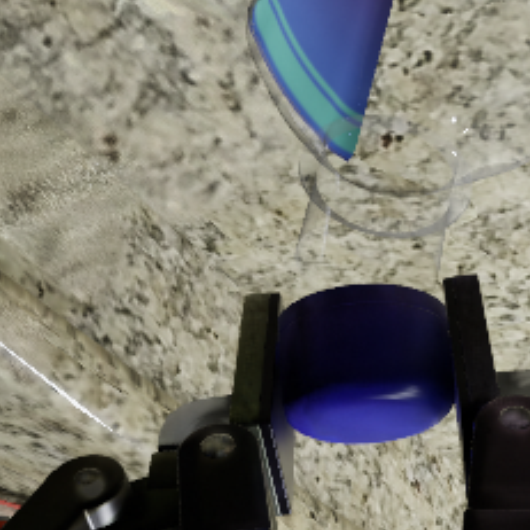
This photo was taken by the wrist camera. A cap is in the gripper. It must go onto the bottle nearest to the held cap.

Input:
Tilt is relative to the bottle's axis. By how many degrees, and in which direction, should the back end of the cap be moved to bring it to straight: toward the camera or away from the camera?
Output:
7°, toward the camera
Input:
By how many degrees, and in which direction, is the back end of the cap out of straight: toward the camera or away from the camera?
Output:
7°, away from the camera
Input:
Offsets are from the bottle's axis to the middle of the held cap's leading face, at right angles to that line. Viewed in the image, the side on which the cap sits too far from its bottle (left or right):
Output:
Right
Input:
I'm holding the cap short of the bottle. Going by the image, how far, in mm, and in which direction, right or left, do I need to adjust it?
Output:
1.2 mm, left
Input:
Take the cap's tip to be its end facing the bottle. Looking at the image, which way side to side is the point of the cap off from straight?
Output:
Left
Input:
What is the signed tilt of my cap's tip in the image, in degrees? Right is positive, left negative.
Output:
-15°
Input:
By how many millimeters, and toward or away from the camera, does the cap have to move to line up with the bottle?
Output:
8.8 mm toward the camera.
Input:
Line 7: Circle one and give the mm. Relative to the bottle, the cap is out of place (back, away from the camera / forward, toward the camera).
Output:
Back, away from the camera, 8.8 mm
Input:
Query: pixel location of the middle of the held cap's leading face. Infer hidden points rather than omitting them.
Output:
(361, 320)
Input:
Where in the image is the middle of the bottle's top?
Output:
(383, 189)
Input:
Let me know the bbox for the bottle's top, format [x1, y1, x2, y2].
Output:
[304, 132, 462, 239]
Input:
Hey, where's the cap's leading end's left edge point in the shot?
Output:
(275, 322)
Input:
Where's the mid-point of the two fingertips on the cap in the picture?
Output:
(364, 326)
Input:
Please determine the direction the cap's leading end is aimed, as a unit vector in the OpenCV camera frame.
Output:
[-0.08, -0.88, 0.46]
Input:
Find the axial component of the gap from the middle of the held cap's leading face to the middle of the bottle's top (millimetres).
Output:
23.6
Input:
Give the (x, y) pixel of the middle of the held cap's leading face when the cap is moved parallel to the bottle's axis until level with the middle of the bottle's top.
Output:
(383, 219)
